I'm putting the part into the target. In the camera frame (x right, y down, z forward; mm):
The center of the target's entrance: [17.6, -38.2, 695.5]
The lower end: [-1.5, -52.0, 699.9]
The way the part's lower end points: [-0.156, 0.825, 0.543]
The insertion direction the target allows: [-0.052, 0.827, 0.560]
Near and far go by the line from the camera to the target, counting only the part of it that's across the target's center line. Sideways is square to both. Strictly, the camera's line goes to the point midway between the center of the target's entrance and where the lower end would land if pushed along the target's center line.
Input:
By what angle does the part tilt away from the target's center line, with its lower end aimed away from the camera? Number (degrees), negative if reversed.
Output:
-1

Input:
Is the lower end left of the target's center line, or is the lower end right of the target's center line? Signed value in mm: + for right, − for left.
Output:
-20

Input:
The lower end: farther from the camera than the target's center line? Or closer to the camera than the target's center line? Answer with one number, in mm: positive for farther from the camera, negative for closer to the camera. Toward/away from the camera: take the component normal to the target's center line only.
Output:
11

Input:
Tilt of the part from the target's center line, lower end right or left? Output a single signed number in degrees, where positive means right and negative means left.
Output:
-6
